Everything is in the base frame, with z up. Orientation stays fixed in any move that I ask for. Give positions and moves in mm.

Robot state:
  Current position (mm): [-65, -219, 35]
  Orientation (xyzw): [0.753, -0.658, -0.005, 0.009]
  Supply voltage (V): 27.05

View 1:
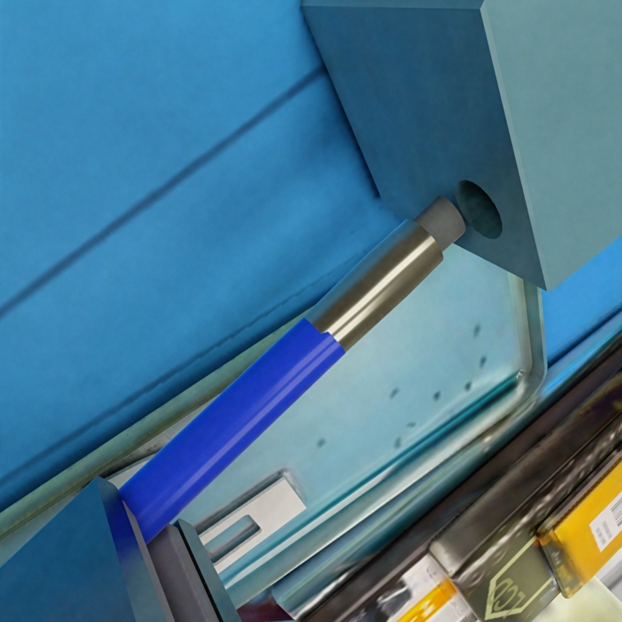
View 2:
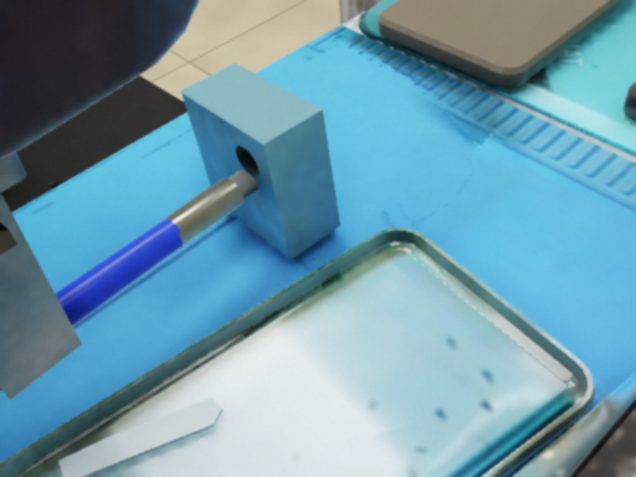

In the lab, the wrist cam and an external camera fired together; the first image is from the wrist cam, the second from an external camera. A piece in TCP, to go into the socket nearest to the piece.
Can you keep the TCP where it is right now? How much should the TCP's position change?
[0, 0, 0]
